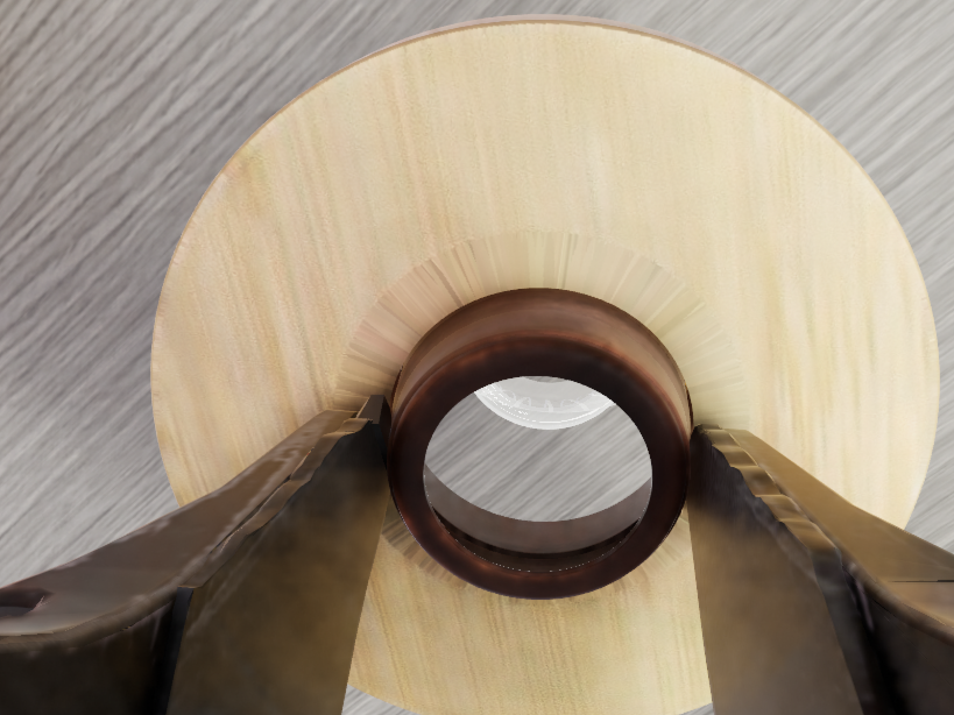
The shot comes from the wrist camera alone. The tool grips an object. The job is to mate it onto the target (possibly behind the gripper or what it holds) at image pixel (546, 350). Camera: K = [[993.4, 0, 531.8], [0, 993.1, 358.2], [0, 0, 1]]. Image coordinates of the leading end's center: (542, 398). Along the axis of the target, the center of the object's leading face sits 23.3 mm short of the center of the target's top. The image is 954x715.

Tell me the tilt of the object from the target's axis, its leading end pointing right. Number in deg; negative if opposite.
-1.3

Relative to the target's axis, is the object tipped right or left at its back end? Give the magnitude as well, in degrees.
Right, 1.3°

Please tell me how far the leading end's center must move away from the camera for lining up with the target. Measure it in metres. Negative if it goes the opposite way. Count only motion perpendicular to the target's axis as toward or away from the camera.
0.0002

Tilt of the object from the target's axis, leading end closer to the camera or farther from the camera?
Closer

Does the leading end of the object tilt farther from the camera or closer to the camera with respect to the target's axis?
Closer

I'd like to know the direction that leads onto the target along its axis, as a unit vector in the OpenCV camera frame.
[0.05, -0.36, 0.93]

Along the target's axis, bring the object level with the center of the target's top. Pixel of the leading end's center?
(547, 349)

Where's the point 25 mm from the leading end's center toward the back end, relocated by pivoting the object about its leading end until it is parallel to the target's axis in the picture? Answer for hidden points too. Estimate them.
(534, 468)

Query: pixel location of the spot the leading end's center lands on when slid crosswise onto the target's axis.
(541, 399)

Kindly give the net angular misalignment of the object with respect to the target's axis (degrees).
2.1°
